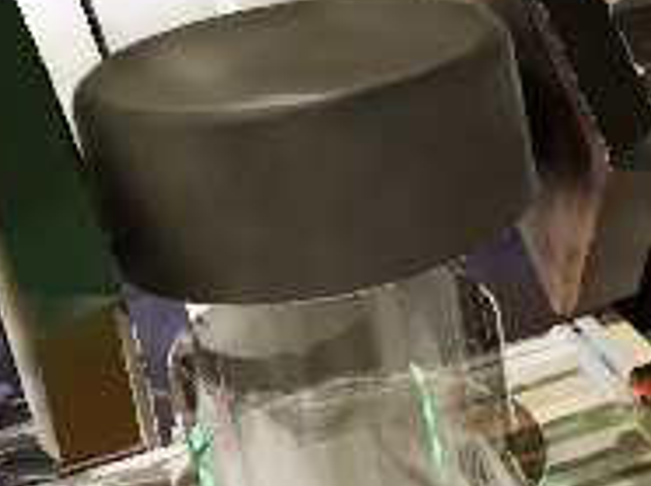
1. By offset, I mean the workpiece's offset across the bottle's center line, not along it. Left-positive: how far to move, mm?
1.5 mm
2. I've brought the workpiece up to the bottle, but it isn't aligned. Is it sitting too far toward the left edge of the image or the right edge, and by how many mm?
The right edge, 1.5 mm
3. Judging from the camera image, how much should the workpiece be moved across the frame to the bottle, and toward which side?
1.5 mm toward the left
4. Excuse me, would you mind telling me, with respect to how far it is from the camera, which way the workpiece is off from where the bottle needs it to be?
Too near the camera
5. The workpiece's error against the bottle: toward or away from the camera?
Toward
